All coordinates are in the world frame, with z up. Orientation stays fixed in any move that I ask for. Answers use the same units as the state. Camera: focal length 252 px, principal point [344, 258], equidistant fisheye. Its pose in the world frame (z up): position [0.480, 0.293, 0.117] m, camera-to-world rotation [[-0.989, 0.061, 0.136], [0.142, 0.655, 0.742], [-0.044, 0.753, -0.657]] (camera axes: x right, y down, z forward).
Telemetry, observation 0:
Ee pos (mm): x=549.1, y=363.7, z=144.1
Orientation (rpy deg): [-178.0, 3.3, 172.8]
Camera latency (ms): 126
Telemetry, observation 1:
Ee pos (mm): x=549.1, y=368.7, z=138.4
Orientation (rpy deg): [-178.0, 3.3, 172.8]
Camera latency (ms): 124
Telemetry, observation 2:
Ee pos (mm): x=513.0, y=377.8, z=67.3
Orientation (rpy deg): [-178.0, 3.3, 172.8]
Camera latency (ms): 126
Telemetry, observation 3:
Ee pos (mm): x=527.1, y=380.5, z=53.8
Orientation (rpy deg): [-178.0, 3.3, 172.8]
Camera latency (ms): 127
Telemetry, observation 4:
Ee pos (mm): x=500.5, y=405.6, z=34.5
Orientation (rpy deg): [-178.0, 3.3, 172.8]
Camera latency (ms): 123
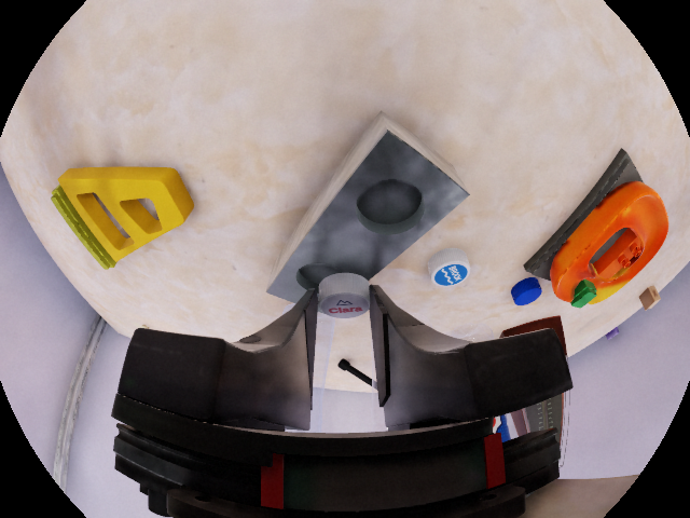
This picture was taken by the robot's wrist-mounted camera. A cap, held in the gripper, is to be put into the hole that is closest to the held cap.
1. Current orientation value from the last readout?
[-178.0, 3.3, 172.8]

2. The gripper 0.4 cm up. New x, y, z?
x=500.5, y=405.6, z=38.5

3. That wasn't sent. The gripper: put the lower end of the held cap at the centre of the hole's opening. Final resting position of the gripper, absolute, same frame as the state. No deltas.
x=514.2, y=401.4, z=30.4

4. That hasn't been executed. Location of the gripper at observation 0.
x=549.1, y=363.7, z=144.1

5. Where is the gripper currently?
x=500.5, y=405.6, z=34.5
